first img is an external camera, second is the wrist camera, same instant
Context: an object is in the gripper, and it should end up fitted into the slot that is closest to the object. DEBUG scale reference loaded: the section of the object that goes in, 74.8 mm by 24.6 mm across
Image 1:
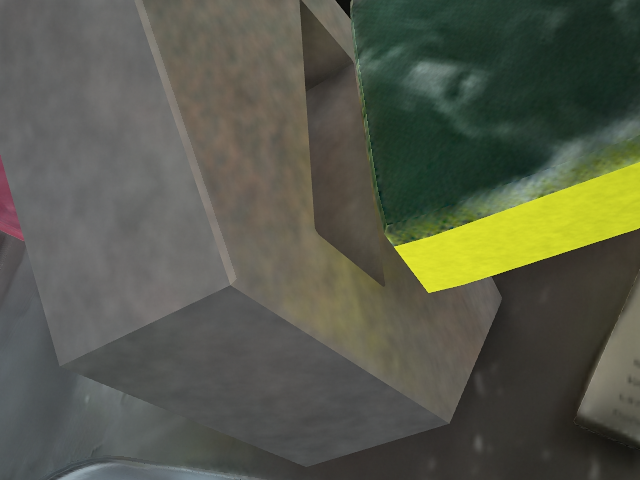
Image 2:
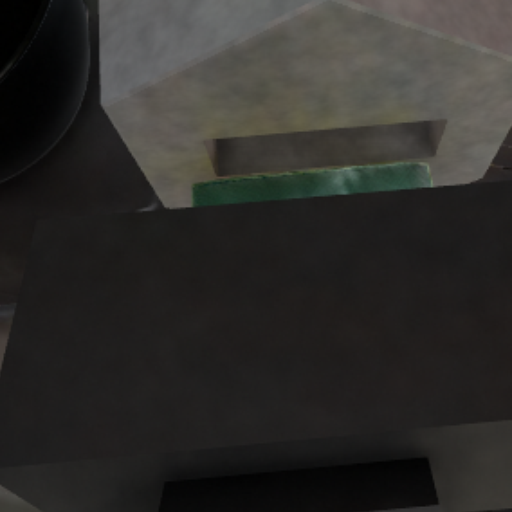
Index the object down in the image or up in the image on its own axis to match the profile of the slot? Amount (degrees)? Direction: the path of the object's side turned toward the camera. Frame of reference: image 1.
down, 1 degree
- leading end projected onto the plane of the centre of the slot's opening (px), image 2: [307, 153]
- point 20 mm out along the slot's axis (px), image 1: [413, 88]
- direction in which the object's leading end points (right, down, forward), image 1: [-0.88, 0.33, 0.34]

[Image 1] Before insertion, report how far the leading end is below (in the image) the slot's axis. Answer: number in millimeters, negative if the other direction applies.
5.7

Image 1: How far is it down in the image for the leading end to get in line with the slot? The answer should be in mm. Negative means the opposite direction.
-5.7
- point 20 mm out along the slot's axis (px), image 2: [333, 205]
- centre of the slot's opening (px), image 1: [338, 129]
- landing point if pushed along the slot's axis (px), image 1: [345, 153]
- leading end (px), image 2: [310, 180]
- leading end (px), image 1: [381, 134]

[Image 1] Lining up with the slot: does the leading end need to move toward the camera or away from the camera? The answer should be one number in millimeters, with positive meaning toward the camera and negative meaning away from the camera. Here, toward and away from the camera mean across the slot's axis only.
-3.4

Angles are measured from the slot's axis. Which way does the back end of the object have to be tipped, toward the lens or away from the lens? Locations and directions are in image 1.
Toward the lens
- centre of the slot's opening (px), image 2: [326, 149]
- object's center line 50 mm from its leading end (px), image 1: [610, 38]
